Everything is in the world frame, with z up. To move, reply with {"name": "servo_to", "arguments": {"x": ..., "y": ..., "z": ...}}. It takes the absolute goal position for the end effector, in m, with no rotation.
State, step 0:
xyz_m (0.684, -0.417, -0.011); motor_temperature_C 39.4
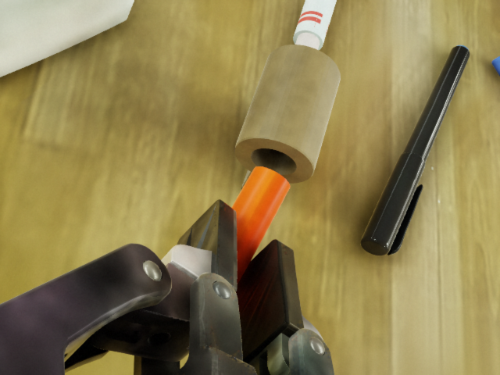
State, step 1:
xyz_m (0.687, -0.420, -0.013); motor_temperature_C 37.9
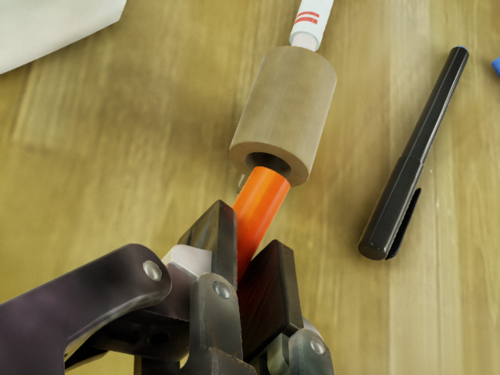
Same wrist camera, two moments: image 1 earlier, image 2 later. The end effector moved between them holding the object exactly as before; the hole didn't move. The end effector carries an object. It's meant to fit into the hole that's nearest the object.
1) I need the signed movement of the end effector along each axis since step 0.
(0.003, -0.003, -0.002)

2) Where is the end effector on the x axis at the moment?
0.687
